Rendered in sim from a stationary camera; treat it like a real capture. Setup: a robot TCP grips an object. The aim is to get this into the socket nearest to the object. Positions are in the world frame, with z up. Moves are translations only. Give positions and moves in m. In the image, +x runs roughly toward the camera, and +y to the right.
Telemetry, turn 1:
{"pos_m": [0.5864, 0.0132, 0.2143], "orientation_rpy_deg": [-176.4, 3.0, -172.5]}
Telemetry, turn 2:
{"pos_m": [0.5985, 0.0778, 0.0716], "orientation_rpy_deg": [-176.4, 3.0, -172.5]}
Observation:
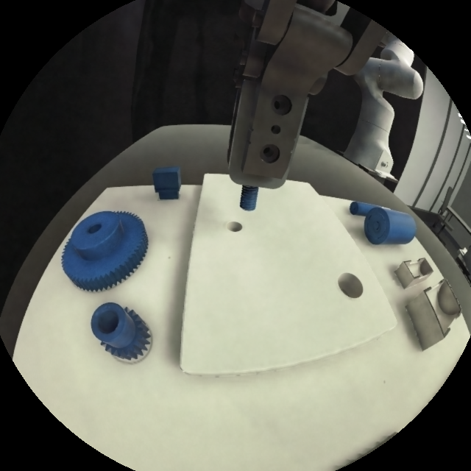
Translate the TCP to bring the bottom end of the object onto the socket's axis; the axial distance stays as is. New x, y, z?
[0.5927, 0.0726, 0.0716]
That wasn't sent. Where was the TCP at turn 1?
[0.5864, 0.0132, 0.2143]
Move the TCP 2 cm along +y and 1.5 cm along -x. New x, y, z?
[0.5835, 0.0978, 0.0716]
